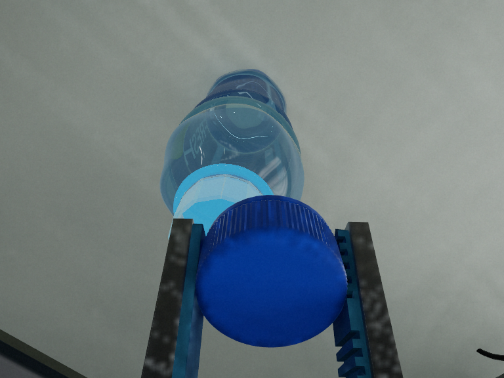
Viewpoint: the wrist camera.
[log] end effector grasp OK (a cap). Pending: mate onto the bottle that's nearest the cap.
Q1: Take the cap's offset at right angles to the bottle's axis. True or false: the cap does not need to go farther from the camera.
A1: False
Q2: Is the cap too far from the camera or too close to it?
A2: Too close to the camera, by 4.4 mm.
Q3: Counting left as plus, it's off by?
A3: -16.6 mm
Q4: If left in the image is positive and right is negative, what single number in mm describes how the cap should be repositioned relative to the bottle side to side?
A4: +16.6 mm
